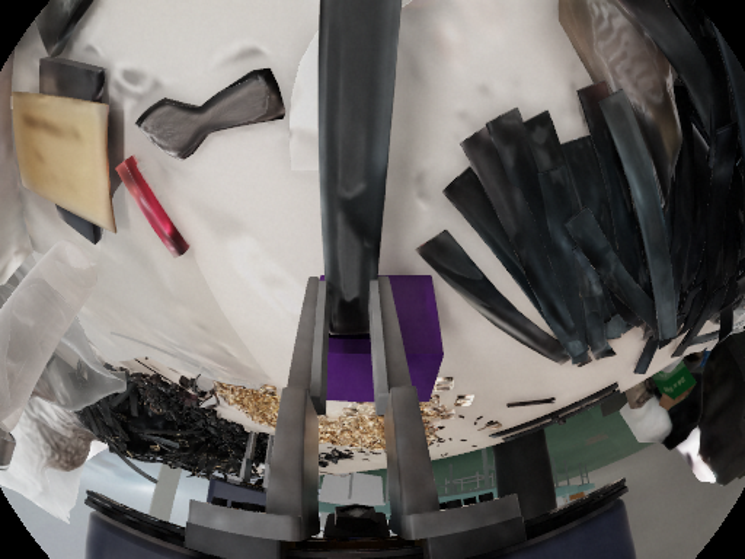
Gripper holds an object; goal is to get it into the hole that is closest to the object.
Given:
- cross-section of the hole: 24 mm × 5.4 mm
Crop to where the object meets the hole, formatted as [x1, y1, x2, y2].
[280, 200, 450, 370]
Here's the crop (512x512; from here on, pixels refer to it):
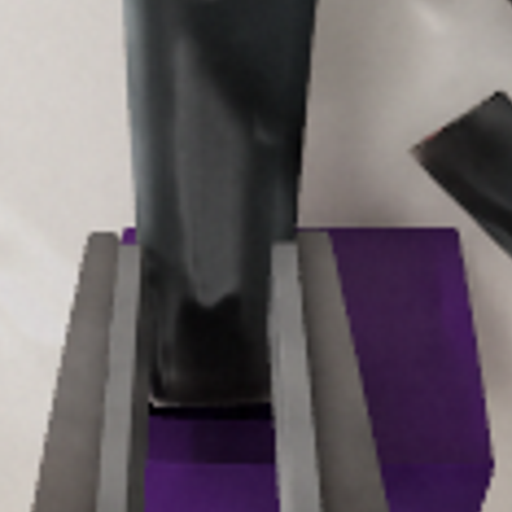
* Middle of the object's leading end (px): [215, 399]
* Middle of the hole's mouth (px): [214, 406]
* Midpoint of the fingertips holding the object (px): [209, 285]
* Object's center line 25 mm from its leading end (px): [216, 293]
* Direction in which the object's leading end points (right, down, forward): [-0.06, 0.73, 0.68]
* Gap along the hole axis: 1 mm
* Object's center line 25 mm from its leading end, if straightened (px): [201, 291]
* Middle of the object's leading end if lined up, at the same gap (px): [214, 401]
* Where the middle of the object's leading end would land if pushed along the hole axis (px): [216, 404]

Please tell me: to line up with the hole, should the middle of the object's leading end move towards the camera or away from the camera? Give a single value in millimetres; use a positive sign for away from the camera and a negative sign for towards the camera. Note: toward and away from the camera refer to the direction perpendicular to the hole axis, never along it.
0

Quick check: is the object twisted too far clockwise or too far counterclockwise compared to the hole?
counterclockwise

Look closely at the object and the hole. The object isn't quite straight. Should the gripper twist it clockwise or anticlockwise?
clockwise

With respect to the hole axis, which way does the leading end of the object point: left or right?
Left
